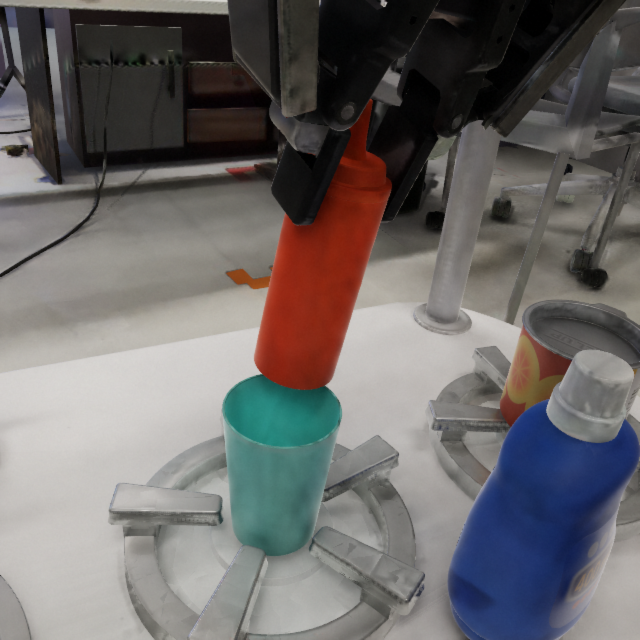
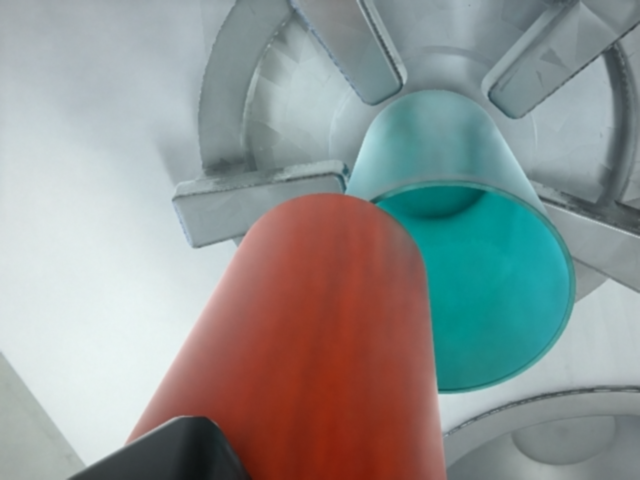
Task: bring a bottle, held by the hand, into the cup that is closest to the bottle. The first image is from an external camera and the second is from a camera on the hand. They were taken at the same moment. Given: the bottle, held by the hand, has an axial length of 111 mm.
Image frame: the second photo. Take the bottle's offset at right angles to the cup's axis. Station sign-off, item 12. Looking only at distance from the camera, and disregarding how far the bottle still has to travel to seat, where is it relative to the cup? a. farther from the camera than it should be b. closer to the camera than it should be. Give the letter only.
b
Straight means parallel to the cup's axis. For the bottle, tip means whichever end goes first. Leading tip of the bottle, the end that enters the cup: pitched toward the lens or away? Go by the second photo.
Away
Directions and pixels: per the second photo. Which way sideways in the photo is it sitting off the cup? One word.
left
